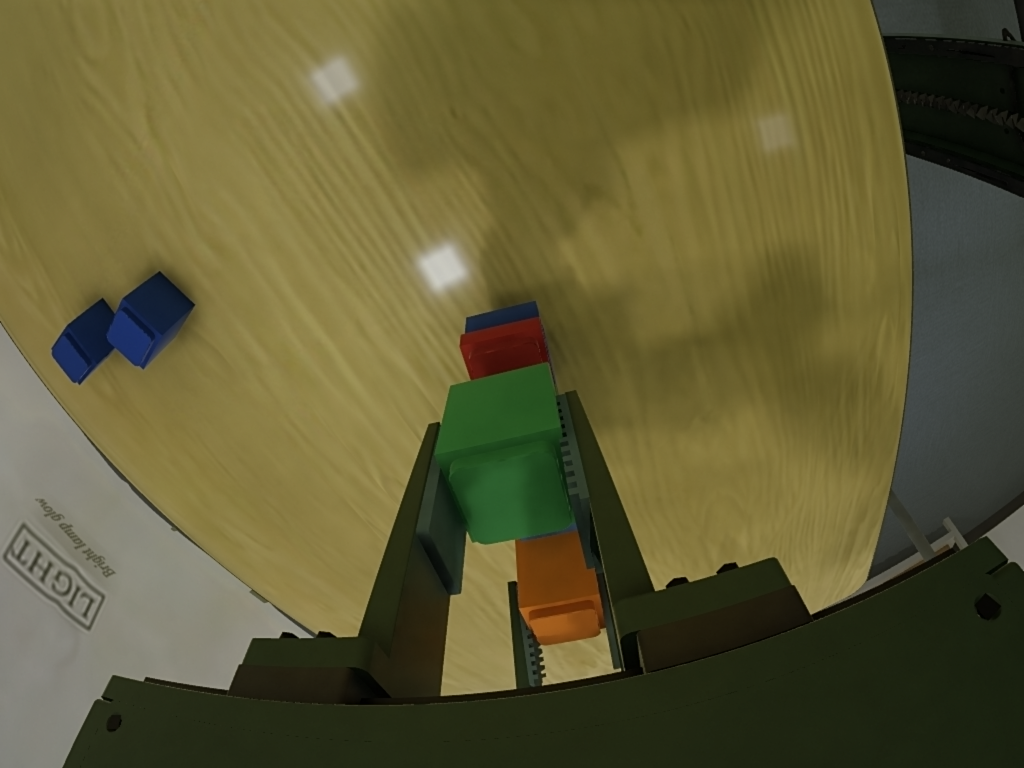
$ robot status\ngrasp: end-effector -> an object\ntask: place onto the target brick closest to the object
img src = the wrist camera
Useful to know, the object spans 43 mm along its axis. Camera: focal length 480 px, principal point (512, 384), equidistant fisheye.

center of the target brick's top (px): (509, 378)
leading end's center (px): (511, 416)
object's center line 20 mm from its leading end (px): (511, 450)
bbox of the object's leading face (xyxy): [449, 361, 568, 464]
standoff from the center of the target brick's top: 30.3 mm
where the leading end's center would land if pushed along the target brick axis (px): (508, 367)
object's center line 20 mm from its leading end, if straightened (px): (513, 457)
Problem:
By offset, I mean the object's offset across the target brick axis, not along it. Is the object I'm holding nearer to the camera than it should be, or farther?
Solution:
It's nearer than it should be.
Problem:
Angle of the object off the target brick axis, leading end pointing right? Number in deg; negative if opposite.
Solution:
1
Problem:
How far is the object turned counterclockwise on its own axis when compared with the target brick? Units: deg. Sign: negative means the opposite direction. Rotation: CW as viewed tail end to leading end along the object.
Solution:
1
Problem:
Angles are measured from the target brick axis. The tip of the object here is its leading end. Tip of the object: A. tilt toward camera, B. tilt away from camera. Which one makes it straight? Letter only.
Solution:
A
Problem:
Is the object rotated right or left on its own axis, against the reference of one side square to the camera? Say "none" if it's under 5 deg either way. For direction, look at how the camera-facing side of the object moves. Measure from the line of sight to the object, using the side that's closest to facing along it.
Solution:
left
